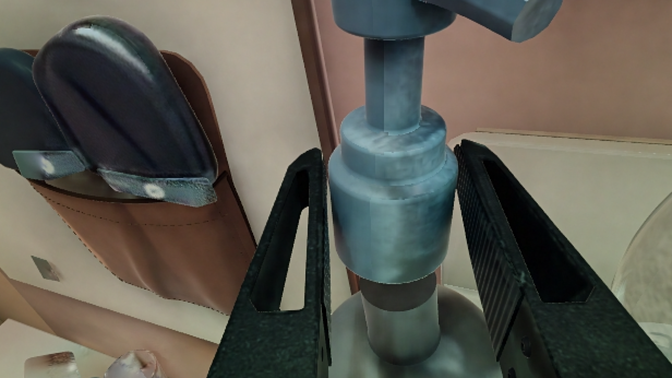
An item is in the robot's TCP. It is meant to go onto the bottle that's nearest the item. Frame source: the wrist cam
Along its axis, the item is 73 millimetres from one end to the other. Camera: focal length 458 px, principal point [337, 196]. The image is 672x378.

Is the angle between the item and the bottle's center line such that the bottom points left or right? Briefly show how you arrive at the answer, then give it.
Bottom at [390, 241]
50 mm back along its center line: [393, 58]
If it were straight, that would be at [369, 59]
The difference has a component of 24.5 px right
At about 5.14 px/mm, that's 24.5 / 5.14 = 4.8 mm
Its top leans asin(4.8 / 50) = 6° that way, so its bottom points left
=> left
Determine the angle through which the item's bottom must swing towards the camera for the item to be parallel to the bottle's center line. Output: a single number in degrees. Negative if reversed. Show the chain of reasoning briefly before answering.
If it were straight, the item would be seen about 46° from end-on
It's seen about 46° from end-on
Its top leans 46 - 46 = 0°
=> 0
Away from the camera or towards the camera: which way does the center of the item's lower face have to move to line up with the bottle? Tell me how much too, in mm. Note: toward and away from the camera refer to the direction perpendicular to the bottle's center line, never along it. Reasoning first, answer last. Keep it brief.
Bottom at [390, 241], bottle at [397, 280]
Gap along the axis ≈ 23.5 mm
Pushed straight on, it lands at [397, 299]
Its miss has a component of 18.8 px towards the camera
Scale that way ≈ 2.6 px/mm
Offset = 18.8 / 2.6 = 7.2 mm
=> away, 7.2 mm
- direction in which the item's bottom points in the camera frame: [0.06, 0.78, 0.62]
